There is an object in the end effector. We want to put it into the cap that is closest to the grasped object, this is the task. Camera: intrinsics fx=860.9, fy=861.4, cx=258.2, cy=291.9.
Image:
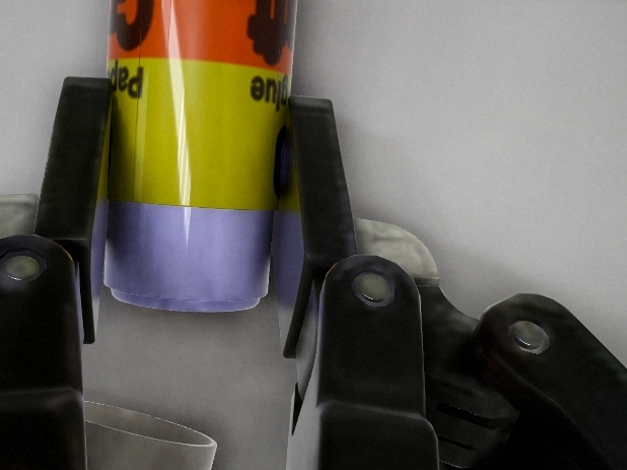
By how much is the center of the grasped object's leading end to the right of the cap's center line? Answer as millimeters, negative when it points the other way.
3.4
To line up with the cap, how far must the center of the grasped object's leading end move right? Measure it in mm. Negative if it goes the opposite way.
-3.4
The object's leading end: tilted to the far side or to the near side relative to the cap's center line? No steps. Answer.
Far side
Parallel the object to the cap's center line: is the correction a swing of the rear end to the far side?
Yes
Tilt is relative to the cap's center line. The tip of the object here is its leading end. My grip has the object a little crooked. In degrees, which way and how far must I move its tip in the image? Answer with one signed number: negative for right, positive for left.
11.7°
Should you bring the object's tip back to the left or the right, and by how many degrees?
The left, 11.7°
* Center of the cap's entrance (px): (131,421)
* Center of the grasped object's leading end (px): (185,299)
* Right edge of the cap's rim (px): (212,441)
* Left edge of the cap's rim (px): (48,400)
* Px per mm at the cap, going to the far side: 0.8
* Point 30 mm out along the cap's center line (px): (179,242)
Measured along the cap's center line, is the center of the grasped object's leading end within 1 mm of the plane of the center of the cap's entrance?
No
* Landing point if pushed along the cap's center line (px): (151,425)
